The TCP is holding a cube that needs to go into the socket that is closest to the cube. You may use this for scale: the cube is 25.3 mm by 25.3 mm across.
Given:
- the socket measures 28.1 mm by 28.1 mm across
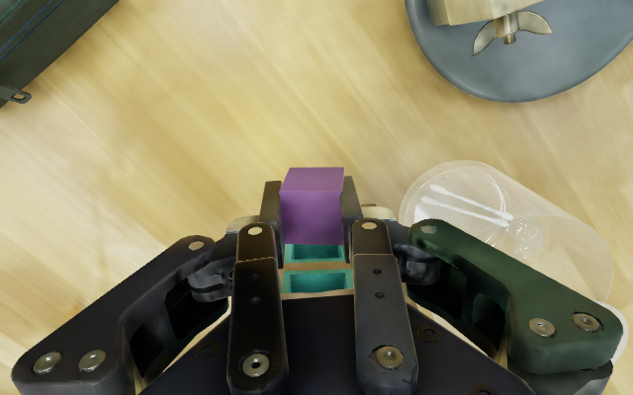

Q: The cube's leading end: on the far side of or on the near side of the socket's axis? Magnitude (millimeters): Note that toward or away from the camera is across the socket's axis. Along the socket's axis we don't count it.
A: 4.5 mm to the far side
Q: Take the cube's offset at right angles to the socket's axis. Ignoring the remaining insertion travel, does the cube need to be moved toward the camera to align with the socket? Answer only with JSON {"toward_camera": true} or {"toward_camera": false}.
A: {"toward_camera": true}
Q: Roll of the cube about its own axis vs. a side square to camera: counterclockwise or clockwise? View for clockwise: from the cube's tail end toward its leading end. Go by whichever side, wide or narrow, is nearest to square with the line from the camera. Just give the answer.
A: clockwise
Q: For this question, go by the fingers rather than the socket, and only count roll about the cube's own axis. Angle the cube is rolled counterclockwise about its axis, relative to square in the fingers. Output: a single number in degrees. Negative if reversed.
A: -9
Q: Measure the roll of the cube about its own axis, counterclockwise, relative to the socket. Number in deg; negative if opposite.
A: -8
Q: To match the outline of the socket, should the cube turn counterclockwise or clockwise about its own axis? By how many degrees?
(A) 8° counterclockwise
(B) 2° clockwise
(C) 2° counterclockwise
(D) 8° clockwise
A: A
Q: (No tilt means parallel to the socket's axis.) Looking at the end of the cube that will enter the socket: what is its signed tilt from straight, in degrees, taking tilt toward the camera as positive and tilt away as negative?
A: -4°
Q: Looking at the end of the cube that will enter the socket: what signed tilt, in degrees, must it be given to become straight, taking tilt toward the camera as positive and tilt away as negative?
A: 4°
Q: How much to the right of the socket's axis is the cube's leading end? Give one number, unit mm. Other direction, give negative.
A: 0.2
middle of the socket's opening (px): (318, 290)
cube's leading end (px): (316, 229)
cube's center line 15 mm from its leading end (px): (314, 200)
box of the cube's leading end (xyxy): [284, 215, 345, 245]
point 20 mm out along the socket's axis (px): (316, 254)
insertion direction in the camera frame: [0.03, 0.92, 0.39]
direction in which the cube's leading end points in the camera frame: [0.05, 0.89, 0.45]
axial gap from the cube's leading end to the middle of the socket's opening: 30.4 mm
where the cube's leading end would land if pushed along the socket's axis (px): (318, 284)
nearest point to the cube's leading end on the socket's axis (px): (316, 234)
